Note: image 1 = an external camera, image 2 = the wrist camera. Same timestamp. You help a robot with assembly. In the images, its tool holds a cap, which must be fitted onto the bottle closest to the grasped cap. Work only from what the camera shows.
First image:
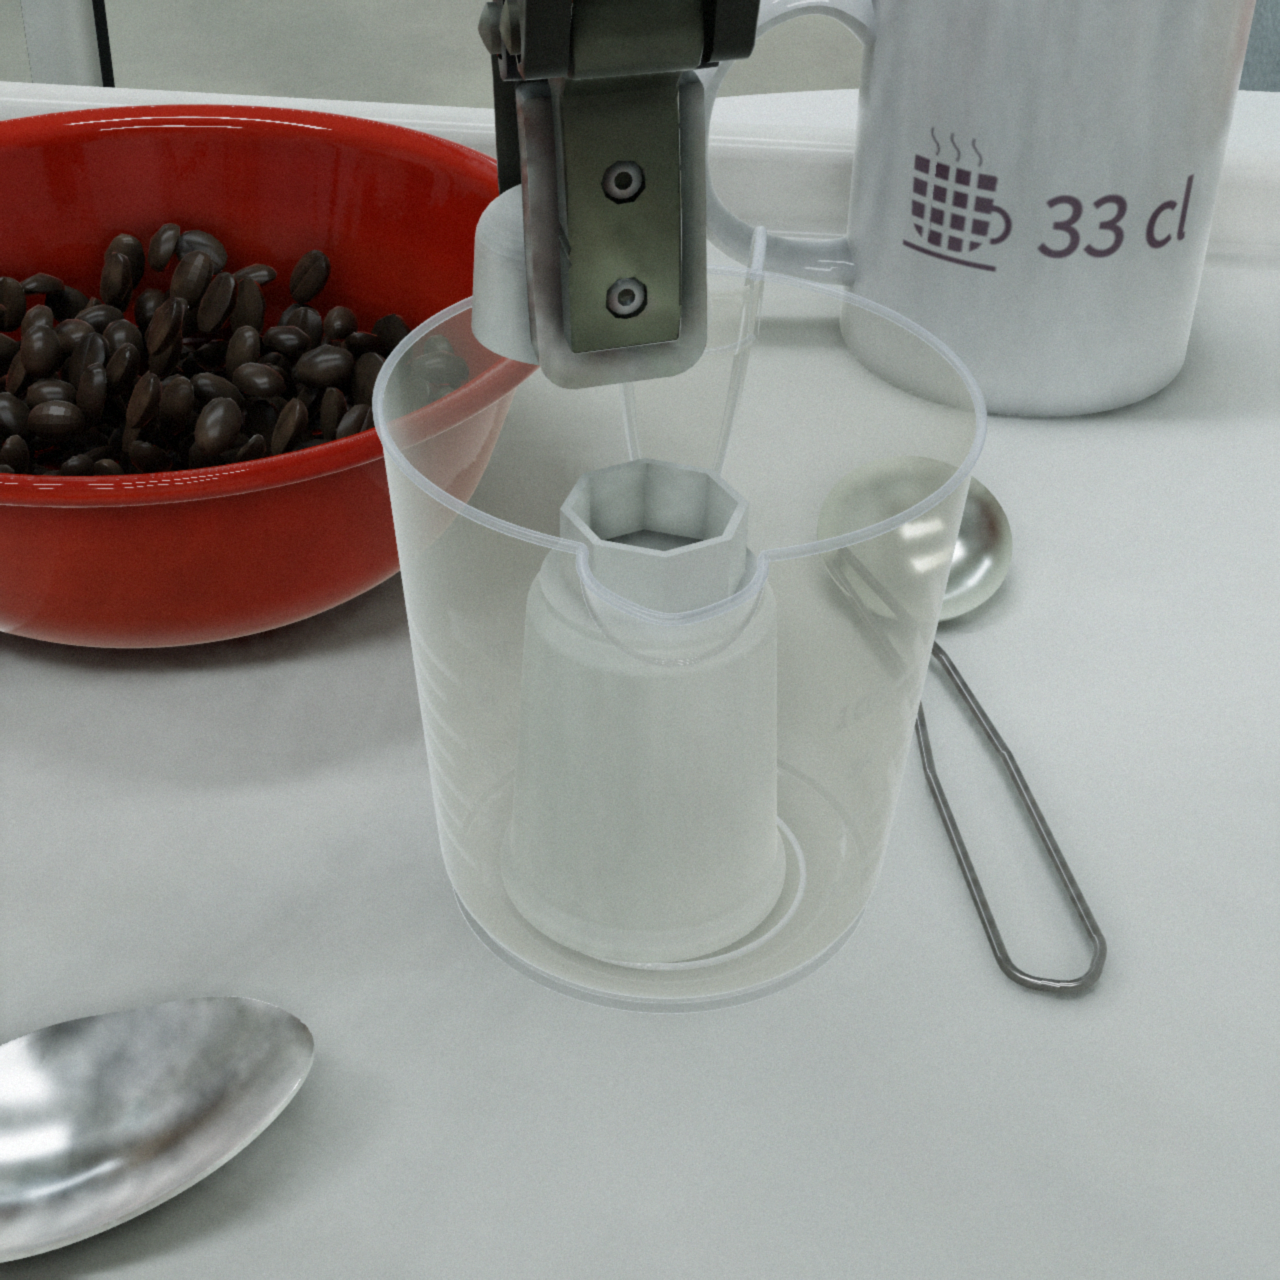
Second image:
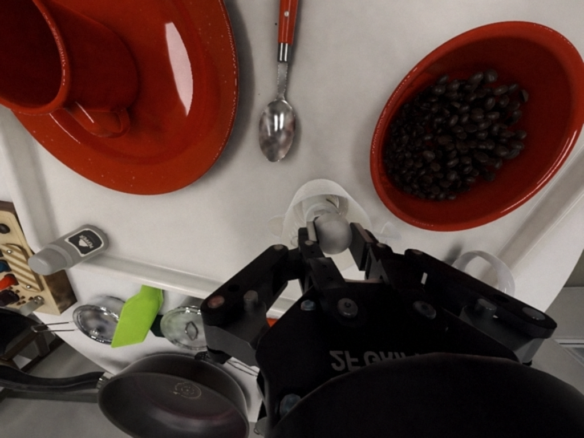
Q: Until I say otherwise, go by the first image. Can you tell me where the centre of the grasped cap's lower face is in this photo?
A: (592, 316)
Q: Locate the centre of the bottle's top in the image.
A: (654, 505)
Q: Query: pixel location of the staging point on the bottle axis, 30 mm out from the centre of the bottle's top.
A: (661, 310)
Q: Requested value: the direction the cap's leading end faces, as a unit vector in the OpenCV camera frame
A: [0.05, 0.85, 0.53]
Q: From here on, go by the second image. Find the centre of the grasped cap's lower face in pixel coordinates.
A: (330, 231)
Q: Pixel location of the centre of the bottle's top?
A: (322, 225)
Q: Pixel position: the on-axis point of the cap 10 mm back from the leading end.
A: (332, 236)
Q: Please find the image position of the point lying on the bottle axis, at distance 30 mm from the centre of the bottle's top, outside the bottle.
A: (324, 241)
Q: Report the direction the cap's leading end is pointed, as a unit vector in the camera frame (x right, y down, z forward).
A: [0.01, -0.35, 0.94]
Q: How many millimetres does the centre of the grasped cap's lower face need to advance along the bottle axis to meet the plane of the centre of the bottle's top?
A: 27.5 mm
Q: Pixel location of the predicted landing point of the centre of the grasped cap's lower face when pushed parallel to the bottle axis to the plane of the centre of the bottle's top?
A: (327, 217)
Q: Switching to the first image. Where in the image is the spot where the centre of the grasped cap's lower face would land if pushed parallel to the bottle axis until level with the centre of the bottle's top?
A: (590, 494)
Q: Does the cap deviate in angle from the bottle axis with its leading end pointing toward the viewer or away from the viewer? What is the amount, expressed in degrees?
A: toward, 3°
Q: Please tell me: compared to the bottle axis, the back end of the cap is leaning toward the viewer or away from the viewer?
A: away
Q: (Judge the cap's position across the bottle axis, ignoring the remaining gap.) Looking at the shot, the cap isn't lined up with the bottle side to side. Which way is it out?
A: Left
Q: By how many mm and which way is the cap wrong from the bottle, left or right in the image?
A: 9.1 mm left
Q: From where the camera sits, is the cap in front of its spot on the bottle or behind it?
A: behind
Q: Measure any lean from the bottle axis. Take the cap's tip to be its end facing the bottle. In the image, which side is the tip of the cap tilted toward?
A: Right
